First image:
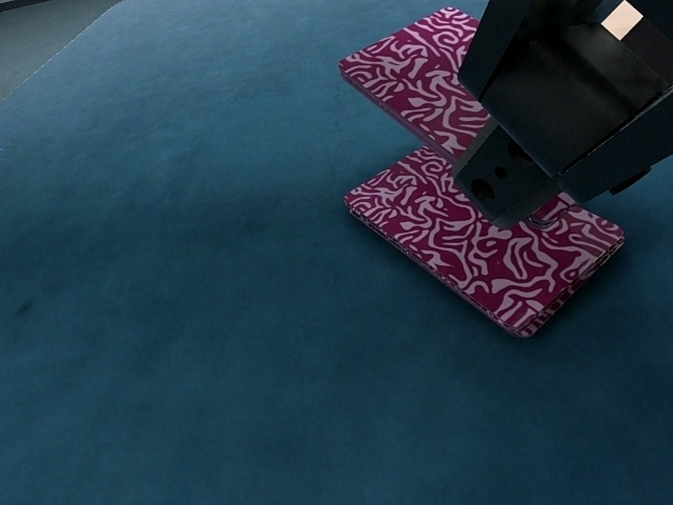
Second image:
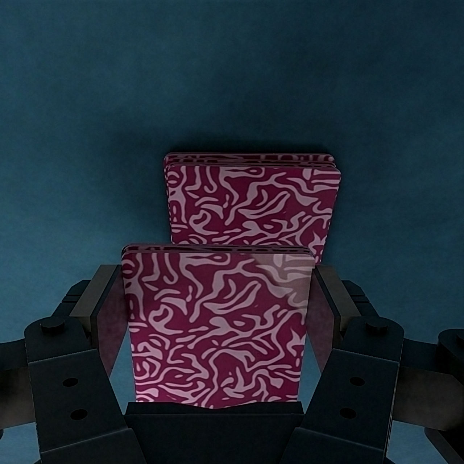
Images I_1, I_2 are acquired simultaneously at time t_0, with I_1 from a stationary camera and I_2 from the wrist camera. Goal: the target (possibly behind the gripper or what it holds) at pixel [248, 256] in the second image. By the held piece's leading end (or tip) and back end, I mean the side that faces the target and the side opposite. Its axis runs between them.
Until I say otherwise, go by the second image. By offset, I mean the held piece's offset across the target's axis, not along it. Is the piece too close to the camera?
No.
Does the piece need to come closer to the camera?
Yes.
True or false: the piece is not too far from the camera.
False
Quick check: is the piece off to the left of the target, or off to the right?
It's off to the left.
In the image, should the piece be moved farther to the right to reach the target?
Yes
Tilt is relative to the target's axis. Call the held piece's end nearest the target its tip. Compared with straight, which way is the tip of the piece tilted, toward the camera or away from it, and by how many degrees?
Away from the camera, 13°
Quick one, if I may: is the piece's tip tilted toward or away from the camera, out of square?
Away
